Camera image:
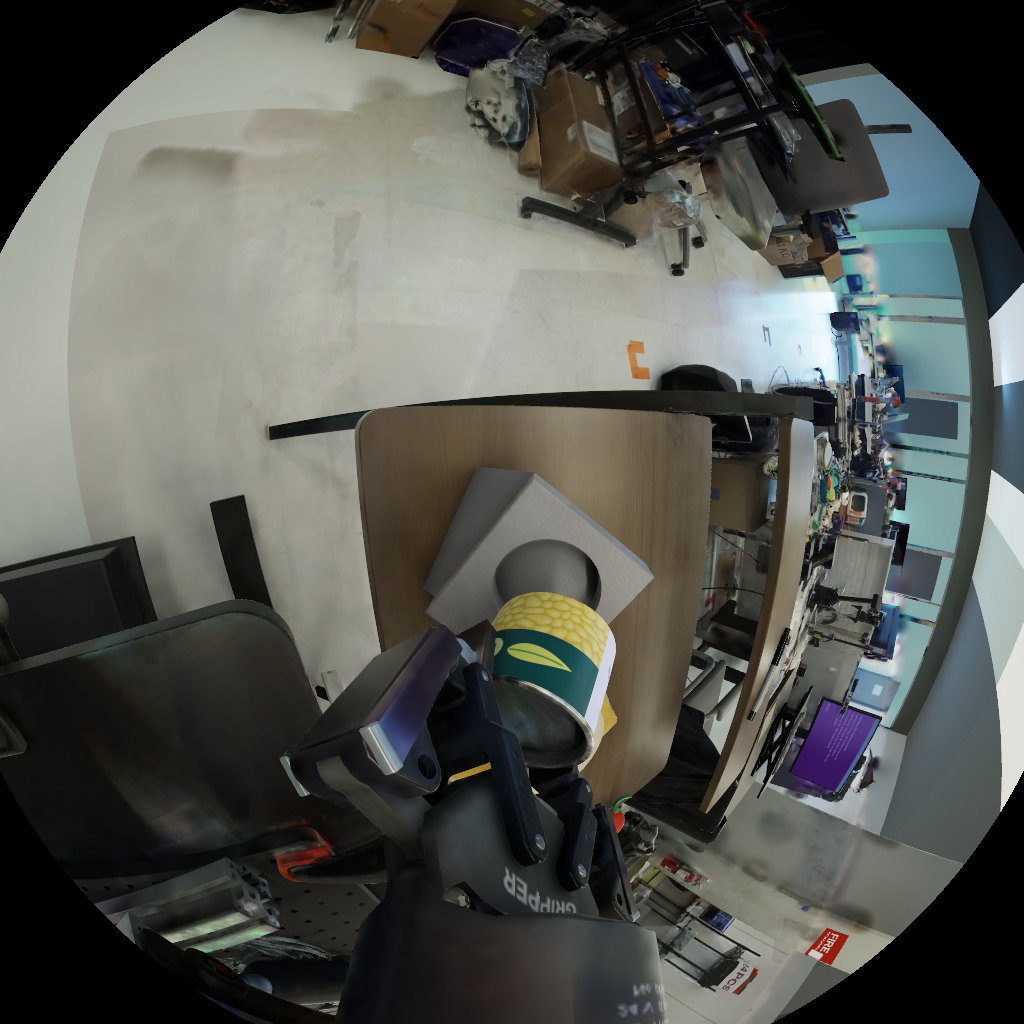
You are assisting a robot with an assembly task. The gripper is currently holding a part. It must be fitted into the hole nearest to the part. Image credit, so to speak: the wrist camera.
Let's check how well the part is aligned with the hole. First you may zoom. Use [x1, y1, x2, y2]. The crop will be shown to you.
[450, 490, 800, 840]
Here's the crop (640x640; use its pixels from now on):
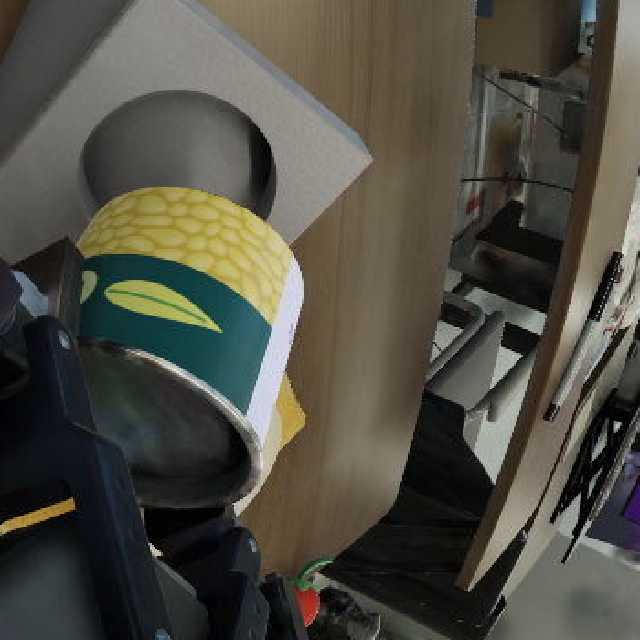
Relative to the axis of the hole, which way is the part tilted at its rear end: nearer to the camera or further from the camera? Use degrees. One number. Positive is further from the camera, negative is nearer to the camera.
11.2
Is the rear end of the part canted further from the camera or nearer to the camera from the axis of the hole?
Further
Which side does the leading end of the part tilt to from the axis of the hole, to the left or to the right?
Right
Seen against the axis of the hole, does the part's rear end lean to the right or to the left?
Left
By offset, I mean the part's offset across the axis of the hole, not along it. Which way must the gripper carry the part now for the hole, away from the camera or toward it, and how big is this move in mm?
Toward the camera, 10.4 mm.
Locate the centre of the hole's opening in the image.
(176, 185)
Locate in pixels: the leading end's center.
(190, 277)
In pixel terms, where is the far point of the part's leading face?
(193, 350)
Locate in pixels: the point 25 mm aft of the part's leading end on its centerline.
(161, 342)
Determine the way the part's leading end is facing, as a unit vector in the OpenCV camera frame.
[0.36, -0.42, 0.83]
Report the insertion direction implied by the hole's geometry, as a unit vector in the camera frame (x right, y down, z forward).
[0.09, -0.25, 0.96]
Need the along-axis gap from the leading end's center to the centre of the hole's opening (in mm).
37.2
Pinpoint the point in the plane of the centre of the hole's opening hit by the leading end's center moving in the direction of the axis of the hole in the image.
(190, 214)
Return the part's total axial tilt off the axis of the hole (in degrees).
19.8
